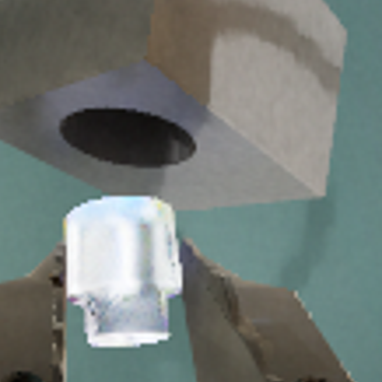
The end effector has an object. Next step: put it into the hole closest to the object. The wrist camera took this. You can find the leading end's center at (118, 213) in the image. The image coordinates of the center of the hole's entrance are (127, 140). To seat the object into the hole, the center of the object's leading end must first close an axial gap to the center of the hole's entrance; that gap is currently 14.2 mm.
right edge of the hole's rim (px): (195, 151)
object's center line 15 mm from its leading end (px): (124, 284)
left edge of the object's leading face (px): (64, 216)
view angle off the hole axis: 67.4 degrees
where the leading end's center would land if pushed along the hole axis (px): (129, 147)
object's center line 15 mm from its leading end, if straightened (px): (106, 285)

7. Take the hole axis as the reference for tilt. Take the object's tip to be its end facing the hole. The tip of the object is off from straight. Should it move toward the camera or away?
toward

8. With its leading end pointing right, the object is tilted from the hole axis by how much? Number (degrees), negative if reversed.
-13.4

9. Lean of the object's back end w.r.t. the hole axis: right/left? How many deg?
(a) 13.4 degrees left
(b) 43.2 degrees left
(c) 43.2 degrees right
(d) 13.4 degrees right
d
